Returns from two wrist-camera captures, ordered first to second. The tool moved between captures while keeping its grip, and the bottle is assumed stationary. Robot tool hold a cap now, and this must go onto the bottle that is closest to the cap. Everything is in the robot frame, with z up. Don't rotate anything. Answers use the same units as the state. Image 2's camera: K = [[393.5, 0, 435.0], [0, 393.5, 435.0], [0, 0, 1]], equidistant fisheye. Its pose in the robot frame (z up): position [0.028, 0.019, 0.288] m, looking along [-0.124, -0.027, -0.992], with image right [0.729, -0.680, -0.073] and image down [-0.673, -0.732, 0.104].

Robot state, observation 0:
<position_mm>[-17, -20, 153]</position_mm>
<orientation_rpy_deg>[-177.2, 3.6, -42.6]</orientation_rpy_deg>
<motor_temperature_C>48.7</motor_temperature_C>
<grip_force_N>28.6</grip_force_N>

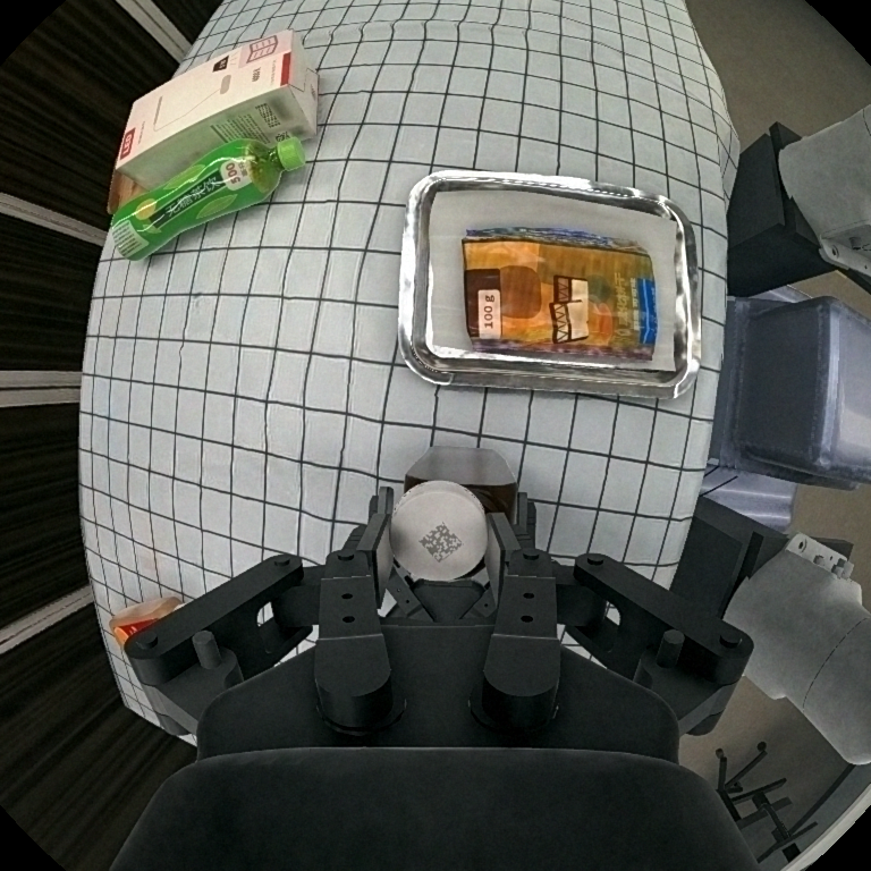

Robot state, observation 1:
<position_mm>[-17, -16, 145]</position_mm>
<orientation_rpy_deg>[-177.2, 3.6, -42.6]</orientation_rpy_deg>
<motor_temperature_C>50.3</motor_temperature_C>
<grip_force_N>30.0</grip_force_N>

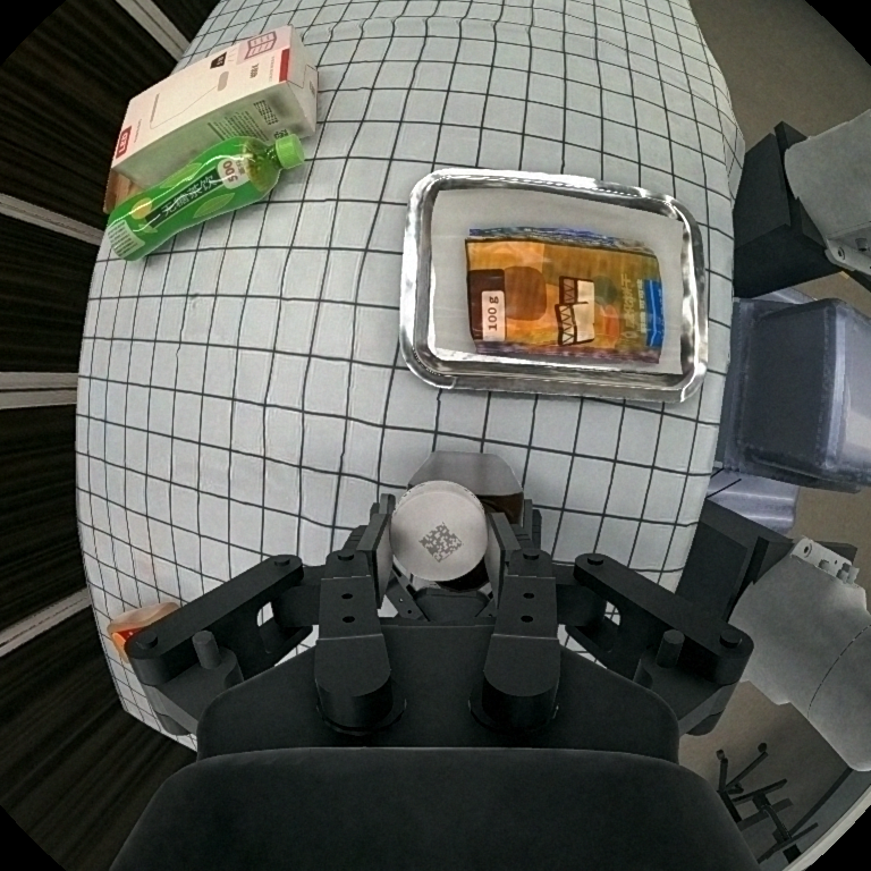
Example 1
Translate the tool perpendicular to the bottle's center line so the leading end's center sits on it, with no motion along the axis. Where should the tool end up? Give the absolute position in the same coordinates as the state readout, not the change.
[-22, -35, 145]

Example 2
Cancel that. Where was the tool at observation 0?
[-17, -20, 153]
